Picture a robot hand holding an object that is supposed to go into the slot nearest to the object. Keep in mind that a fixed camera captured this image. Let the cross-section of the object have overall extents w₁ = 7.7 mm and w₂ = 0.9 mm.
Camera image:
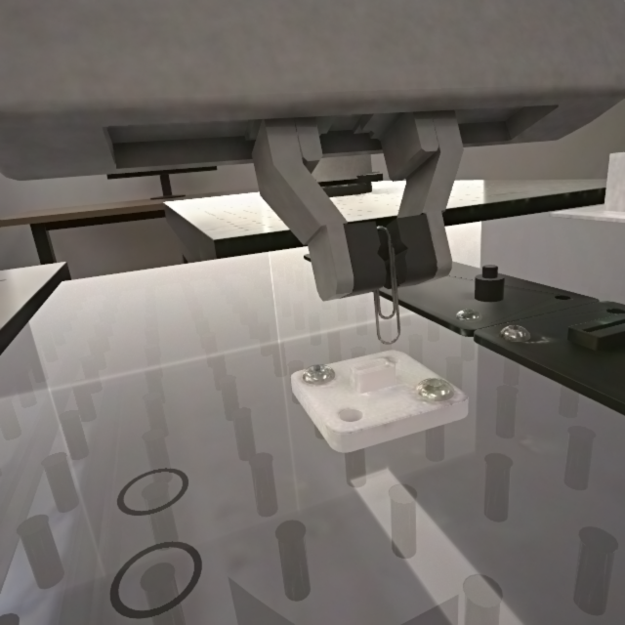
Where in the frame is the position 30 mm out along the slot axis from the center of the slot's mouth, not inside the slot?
(367, 263)

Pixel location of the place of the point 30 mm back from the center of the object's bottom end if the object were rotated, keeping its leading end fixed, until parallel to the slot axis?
(386, 243)

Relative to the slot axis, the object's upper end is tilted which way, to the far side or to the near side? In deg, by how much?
far side, 6 degrees

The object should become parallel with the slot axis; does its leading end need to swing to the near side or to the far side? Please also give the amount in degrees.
far side, 6 degrees

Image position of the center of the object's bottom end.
(389, 344)

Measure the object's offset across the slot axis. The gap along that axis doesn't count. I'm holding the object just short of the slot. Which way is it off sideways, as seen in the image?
Right.

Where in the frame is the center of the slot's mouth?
(372, 365)

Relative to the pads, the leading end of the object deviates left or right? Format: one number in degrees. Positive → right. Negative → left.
0

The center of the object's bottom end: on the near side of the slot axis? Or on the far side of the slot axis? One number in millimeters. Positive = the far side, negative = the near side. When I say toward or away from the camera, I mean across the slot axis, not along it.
6

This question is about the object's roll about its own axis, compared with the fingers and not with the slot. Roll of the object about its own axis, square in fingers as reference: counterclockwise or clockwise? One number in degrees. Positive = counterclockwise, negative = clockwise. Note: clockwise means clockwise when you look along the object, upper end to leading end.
0

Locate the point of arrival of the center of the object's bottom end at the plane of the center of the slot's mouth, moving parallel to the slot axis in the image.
(390, 357)

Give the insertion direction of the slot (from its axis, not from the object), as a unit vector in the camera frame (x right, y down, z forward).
[0.08, 0.95, 0.31]

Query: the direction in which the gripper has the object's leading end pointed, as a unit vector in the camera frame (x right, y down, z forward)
[0.11, 0.97, 0.21]
